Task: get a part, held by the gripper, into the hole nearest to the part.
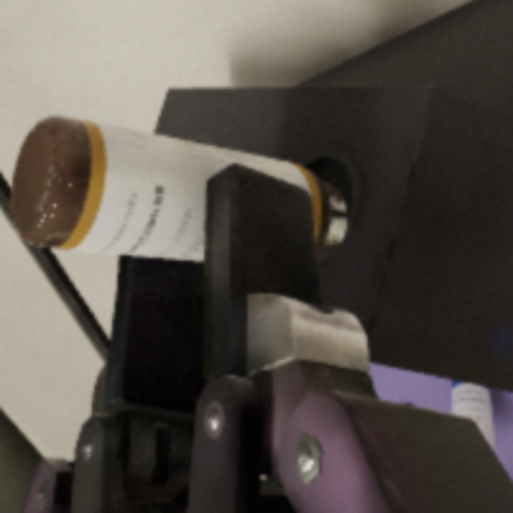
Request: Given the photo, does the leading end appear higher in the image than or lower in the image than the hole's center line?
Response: Lower
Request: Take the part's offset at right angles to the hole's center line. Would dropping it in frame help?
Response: No
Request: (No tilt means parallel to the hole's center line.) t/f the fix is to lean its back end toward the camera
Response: false
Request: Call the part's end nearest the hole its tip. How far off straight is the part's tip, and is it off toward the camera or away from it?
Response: 5.2°, away from the camera
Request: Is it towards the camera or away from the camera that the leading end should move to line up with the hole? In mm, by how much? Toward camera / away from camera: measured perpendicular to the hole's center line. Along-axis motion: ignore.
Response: Away, 17 mm
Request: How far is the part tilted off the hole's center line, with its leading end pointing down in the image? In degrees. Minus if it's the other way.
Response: -7.4
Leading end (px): (318, 219)
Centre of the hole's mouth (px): (315, 204)
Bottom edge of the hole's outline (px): (299, 252)
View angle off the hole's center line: 50.1 degrees
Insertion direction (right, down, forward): [0.81, 0.33, 0.49]
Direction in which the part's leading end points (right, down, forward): [0.79, 0.20, 0.58]
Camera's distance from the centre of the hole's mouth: 18.3 cm
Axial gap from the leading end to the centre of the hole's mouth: 12 mm
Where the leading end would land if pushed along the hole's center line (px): (353, 231)
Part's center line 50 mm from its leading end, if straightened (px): (137, 157)
